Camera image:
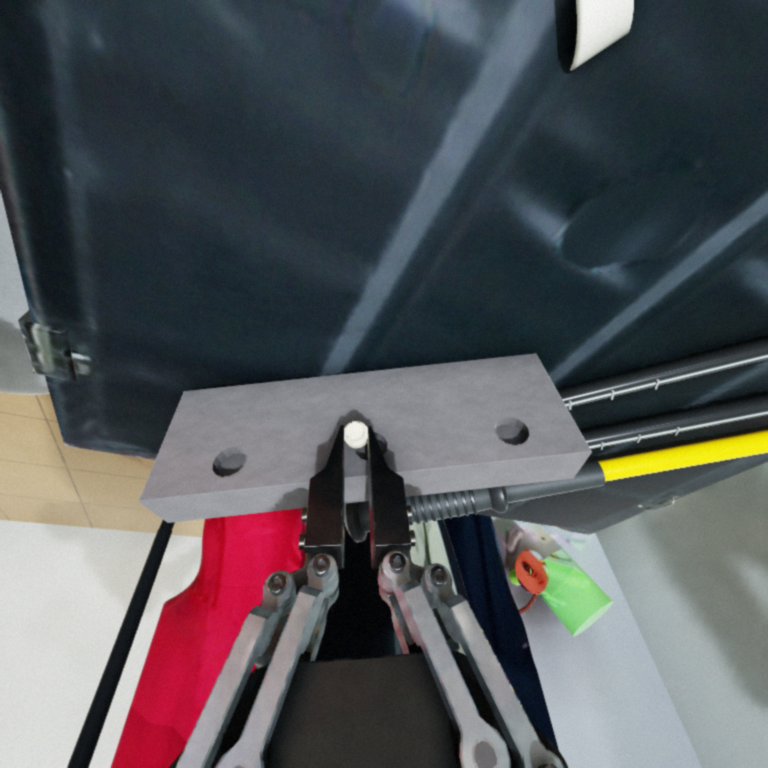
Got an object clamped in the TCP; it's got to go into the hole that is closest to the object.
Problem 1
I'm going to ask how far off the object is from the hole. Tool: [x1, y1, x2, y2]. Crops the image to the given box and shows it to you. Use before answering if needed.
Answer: [310, 390, 420, 500]
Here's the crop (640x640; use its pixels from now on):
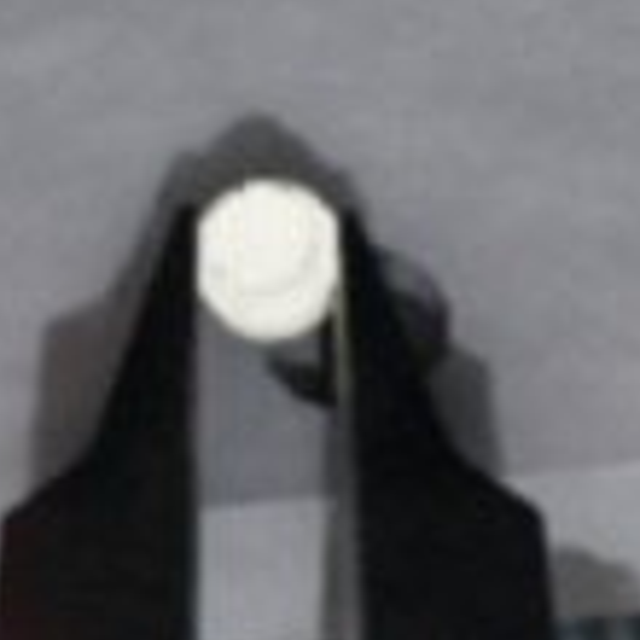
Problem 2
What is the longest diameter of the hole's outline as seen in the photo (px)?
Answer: 195 px
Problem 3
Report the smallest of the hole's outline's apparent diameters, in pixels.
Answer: 163 px
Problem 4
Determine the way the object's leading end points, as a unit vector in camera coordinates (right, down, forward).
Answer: [0.04, 0.40, 0.92]
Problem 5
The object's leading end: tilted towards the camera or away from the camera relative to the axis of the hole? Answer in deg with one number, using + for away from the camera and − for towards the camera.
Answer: 19
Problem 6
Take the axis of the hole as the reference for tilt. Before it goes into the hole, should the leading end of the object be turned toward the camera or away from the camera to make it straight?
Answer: toward
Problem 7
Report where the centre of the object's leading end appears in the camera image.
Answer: (273, 270)
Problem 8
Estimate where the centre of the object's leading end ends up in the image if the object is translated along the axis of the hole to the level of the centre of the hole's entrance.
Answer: (280, 298)
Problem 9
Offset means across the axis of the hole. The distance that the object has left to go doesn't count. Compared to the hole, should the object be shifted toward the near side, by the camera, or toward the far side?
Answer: Toward the near side, 4 mm.
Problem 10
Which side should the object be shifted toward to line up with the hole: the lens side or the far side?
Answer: the lens side
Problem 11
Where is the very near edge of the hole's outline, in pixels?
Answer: (372, 409)
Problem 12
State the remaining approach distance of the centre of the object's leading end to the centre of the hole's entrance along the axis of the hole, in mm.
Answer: 4 mm
